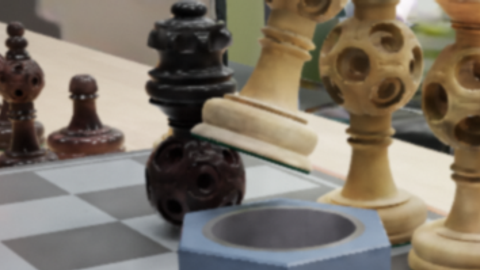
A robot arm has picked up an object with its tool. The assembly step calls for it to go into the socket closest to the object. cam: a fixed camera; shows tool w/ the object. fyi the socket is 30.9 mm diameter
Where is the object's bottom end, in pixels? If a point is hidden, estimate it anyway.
(250, 155)
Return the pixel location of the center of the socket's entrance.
(283, 227)
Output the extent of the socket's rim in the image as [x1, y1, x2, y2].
[211, 208, 356, 249]
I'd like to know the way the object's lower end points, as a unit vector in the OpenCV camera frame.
[-0.31, 0.95, 0.04]
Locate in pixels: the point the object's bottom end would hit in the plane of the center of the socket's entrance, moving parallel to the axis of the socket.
(251, 207)
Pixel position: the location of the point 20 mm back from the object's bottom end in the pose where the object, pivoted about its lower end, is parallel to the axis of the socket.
(248, 66)
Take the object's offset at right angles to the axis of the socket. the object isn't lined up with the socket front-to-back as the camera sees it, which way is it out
back, away from the camera
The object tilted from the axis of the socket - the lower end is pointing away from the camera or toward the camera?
Toward
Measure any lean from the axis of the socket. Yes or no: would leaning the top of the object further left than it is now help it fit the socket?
yes
